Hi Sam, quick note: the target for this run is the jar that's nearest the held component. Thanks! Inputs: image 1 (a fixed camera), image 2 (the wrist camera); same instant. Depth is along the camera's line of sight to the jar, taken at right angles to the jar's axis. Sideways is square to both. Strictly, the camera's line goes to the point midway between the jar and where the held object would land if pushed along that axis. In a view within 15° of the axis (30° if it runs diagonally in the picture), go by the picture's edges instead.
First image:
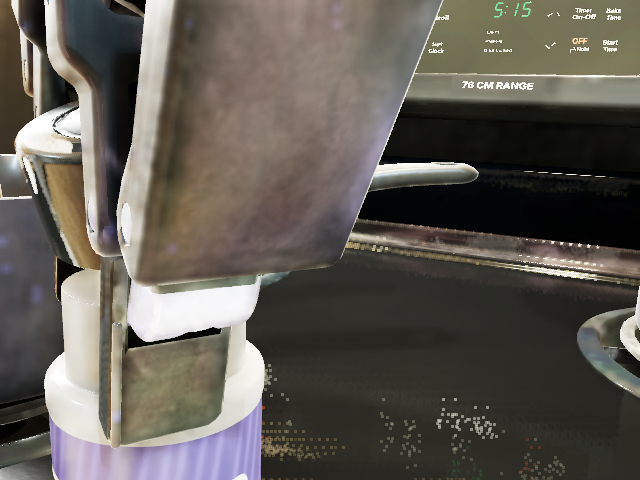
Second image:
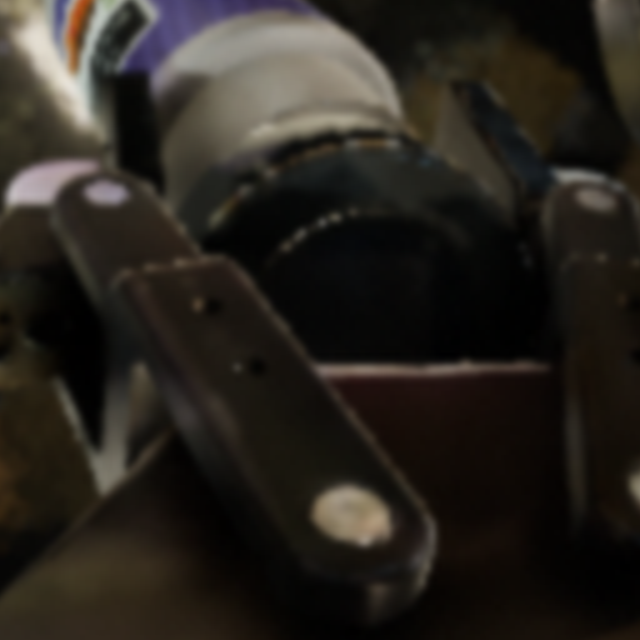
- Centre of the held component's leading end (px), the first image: (162, 213)
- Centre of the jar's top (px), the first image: (157, 279)
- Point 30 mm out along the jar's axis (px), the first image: (153, 140)
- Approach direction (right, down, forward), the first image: [-0.03, 0.98, 0.22]
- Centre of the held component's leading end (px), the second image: (324, 280)
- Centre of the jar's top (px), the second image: (317, 221)
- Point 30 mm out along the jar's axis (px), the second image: (403, 337)
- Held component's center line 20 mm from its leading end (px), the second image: (361, 332)
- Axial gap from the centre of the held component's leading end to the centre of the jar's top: 1.55 cm
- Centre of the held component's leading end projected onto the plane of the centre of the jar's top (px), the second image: (284, 224)
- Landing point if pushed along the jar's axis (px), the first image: (164, 285)
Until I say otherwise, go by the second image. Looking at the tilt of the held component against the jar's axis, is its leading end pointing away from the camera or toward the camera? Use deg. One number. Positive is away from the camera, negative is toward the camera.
18.3
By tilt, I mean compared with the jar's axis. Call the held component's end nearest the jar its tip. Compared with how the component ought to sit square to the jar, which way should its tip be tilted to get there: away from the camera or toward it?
Toward it
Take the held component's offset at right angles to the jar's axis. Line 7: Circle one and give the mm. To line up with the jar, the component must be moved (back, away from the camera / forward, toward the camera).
Back, away from the camera, 3.1 mm
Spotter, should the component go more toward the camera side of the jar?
No
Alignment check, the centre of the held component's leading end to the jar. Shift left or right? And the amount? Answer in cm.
Right, 0.40 cm
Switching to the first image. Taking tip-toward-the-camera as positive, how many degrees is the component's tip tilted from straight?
-14.4 degrees
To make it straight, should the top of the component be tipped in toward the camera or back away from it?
It should be tipped 14.4 degrees back away from the camera.
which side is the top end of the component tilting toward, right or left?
left
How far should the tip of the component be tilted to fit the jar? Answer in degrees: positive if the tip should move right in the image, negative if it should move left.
-11.5°
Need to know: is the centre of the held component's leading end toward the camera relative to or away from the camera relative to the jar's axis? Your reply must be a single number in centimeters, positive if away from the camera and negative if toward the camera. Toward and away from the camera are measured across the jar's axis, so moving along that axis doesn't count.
-0.49
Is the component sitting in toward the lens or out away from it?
in
